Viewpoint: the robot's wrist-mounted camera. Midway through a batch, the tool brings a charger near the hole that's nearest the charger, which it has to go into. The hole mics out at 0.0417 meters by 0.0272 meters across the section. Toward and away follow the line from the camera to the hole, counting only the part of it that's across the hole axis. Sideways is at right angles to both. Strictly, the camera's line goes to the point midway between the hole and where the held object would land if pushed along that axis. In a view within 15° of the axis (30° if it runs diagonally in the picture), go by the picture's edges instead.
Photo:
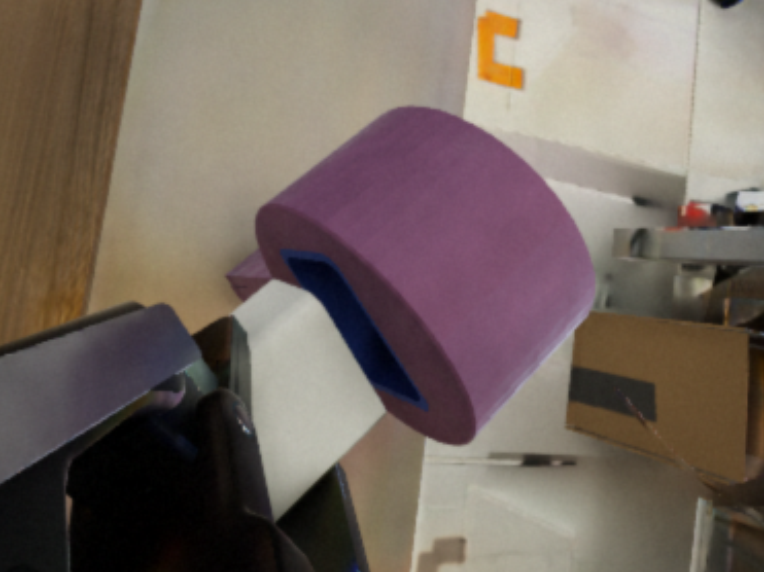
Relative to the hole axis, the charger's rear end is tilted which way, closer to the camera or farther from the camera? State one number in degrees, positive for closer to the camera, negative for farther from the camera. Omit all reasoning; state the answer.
0

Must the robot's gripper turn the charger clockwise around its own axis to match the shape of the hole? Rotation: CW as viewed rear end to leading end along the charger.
No

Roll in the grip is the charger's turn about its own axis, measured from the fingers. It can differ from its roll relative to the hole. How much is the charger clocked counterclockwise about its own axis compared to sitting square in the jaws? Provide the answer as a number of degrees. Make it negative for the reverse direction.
-2

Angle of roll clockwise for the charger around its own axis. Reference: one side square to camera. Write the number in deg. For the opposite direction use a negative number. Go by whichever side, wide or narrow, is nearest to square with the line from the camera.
31
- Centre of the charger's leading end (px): (330, 344)
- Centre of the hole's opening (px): (350, 327)
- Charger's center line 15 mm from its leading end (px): (283, 385)
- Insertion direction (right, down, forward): [0.75, -0.58, 0.32]
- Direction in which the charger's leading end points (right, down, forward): [0.75, -0.58, 0.31]
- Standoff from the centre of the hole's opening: 6.7 mm
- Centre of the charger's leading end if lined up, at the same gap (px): (331, 344)
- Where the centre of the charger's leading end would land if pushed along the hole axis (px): (350, 326)
